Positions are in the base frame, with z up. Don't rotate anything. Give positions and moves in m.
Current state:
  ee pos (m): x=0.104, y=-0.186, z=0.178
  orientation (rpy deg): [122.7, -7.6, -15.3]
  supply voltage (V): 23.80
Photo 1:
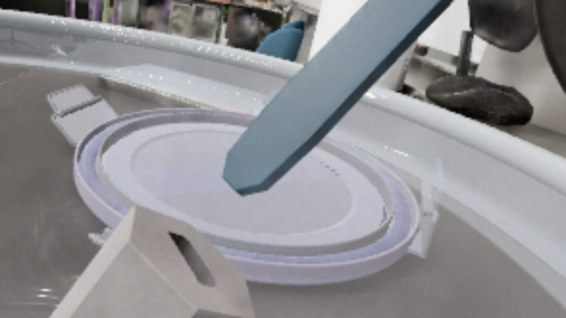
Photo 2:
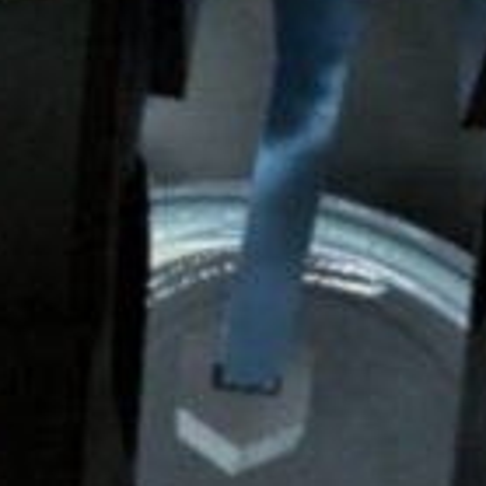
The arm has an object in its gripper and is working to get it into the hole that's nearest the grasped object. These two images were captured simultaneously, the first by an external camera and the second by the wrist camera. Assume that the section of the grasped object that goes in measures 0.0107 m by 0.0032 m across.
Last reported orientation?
[122.7, -7.6, -15.3]

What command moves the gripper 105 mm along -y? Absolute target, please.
x=0.104, y=-0.291, z=0.178
